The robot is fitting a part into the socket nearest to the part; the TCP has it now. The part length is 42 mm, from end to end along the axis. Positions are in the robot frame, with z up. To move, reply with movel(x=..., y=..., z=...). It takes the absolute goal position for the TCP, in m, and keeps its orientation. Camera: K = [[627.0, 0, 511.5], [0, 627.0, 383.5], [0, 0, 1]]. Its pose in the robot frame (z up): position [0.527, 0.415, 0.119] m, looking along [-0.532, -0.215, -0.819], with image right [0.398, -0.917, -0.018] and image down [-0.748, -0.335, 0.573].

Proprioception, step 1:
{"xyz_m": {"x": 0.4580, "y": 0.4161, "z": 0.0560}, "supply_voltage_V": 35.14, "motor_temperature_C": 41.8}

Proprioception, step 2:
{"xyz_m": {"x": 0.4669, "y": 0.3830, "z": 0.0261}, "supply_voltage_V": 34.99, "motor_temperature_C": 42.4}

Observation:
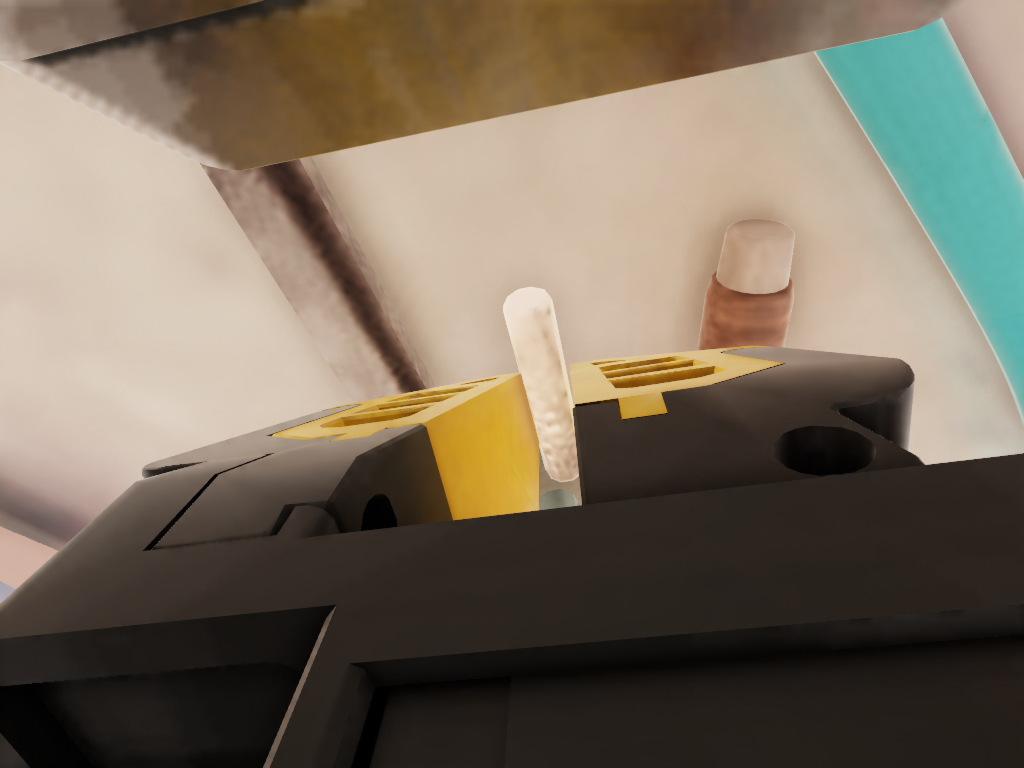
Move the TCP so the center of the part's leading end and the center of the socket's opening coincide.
movel(x=0.4545, y=0.3791, z=0.0233)
